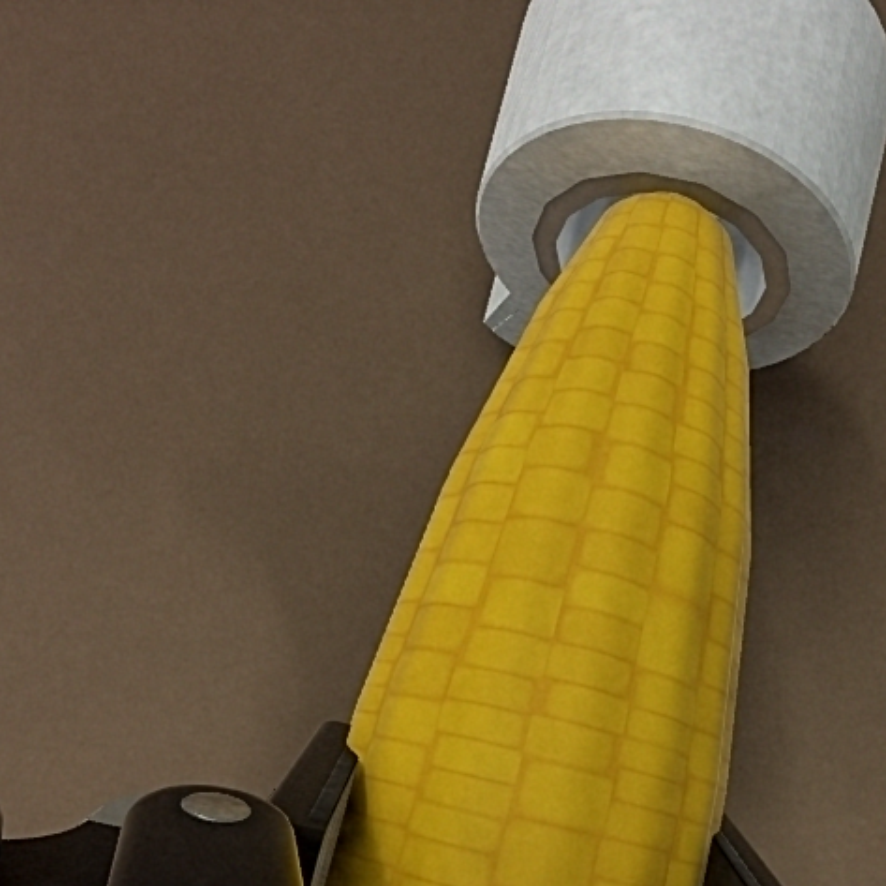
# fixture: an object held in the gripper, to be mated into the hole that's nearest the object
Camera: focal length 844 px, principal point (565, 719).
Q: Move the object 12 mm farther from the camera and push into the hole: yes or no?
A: Yes. It's already straight, so go ahead.
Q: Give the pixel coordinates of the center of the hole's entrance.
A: (659, 272)
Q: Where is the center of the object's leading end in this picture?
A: (670, 221)
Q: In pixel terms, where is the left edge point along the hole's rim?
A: (555, 246)
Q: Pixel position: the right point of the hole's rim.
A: (761, 298)
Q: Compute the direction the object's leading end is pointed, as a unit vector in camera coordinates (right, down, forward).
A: [0.23, -0.97, 0.12]
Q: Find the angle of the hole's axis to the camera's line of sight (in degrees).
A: 56
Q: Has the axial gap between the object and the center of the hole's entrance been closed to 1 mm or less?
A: Yes
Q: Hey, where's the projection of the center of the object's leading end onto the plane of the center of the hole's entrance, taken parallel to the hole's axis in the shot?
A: (670, 219)
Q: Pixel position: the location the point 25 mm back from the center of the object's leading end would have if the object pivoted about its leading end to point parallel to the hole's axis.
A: (629, 390)
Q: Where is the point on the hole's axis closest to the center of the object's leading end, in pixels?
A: (658, 274)
